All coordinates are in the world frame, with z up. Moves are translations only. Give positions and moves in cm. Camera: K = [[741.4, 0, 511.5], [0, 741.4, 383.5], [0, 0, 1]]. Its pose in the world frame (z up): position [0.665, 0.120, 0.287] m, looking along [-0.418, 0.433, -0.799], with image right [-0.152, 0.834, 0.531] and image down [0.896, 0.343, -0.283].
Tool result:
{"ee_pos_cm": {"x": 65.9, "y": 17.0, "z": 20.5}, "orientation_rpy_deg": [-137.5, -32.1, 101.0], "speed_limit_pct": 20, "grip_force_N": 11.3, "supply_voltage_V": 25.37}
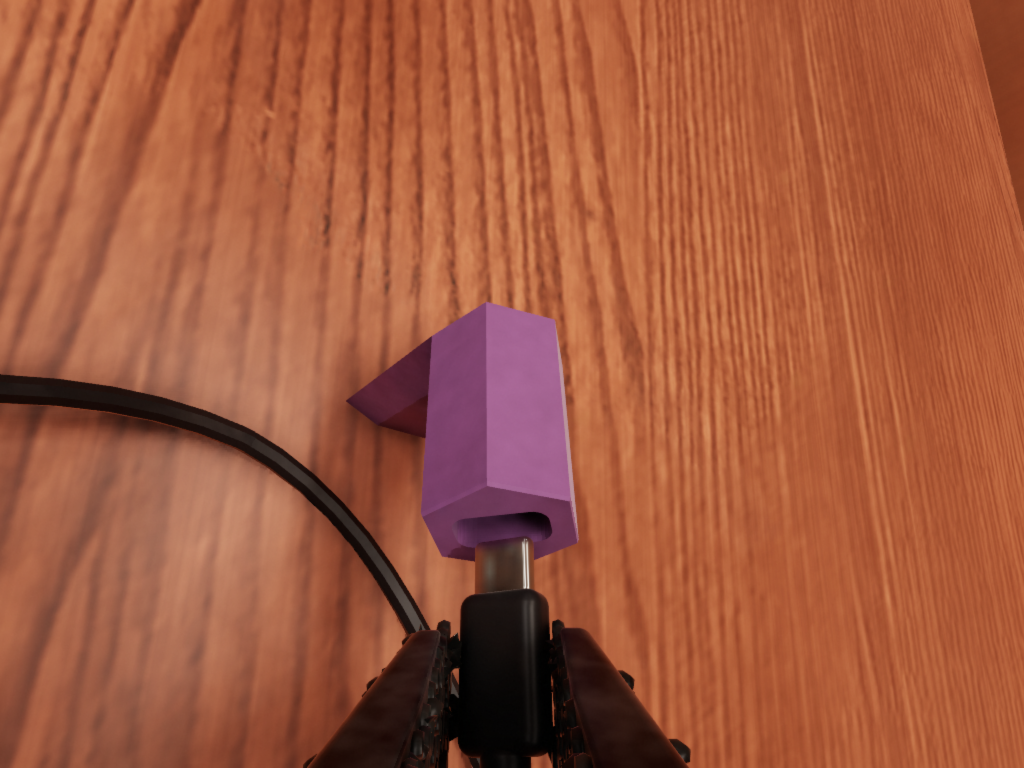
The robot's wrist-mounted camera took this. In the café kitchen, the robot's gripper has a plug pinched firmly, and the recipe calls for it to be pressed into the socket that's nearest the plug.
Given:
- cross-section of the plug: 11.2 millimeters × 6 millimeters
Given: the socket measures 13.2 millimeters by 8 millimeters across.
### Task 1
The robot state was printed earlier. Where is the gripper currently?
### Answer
{"x": 65.9, "y": 17.0, "z": 20.5}
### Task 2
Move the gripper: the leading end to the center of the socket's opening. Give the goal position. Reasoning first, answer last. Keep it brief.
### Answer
Now at {"x": 65.9, "y": 17.0, "z": 20.5}
Move by {"x": -0.1, "y": 0.0, "z": -0.1}
x: 65.9 - 0.1 = 65.8
y: 17.0 + 0.0 = 17.0
z: 20.5 - 0.1 = 20.4
=> {"x": 65.8, "y": 17.0, "z": 20.4}
